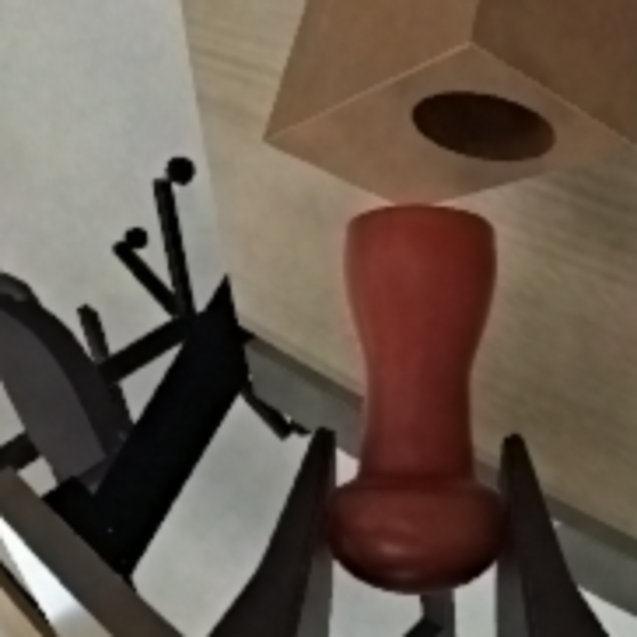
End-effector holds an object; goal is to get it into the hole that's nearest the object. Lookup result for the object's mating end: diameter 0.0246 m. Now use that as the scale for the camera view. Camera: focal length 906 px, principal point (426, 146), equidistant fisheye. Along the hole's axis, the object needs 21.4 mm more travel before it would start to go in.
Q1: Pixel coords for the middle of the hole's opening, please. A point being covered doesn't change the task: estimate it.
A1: (483, 128)
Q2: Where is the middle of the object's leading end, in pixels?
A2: (420, 228)
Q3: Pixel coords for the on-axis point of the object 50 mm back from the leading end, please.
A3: (415, 544)
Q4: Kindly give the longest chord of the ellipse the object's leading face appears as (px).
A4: 150 px
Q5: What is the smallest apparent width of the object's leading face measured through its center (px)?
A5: 48 px
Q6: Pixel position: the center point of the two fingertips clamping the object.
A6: (424, 457)
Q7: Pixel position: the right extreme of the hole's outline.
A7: (554, 143)
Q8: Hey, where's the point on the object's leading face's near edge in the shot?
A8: (424, 202)
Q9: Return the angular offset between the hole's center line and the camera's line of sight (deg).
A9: 63.9 deg
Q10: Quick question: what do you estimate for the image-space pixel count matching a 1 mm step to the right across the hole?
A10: 5.8
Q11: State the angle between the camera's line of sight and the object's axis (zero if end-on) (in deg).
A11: 71.5 deg
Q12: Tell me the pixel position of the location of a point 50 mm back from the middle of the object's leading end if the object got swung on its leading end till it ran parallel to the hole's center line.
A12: (351, 537)
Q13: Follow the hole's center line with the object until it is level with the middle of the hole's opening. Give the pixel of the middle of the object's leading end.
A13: (445, 111)
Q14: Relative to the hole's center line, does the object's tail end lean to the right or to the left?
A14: Right
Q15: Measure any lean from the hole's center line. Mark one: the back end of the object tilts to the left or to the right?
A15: right
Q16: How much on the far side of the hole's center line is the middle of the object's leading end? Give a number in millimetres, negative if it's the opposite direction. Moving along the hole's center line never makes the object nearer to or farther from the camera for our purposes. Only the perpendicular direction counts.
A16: -4
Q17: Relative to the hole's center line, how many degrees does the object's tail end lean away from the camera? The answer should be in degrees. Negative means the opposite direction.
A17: 0.6
